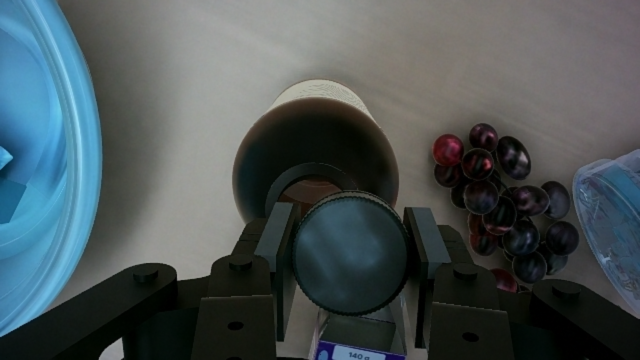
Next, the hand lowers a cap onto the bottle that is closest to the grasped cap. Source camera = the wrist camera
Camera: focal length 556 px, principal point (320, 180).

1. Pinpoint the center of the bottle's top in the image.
(313, 210)
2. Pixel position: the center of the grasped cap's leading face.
(351, 245)
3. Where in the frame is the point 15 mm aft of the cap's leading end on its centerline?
(351, 255)
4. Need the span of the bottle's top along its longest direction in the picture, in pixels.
98 px
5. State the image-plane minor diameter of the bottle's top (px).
92 px
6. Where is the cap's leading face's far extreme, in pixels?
(352, 301)
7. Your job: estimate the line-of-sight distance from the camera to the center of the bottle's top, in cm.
18.3 cm
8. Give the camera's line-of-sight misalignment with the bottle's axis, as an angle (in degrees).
17.7 degrees
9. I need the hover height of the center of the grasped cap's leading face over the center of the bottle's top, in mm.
30.9 mm
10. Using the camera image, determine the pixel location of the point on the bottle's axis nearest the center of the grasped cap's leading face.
(311, 245)
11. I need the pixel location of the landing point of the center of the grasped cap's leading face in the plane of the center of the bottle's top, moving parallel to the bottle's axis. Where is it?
(346, 211)
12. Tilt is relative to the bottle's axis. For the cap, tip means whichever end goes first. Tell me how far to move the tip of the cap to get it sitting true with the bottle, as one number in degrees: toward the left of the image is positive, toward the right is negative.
2.4°
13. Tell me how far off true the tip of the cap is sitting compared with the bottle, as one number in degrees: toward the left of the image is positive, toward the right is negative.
-2.4°
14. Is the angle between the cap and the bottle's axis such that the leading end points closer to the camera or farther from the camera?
farther
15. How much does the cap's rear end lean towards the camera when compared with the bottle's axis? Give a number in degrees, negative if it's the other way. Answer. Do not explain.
12.3
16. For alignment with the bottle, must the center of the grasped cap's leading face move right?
no
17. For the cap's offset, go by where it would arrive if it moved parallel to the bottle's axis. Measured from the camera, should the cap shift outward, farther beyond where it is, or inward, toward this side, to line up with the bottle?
Inward
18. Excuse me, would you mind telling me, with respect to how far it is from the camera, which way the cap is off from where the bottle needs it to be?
Too far from the camera
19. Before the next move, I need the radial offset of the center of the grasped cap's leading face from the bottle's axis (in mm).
10.8 mm
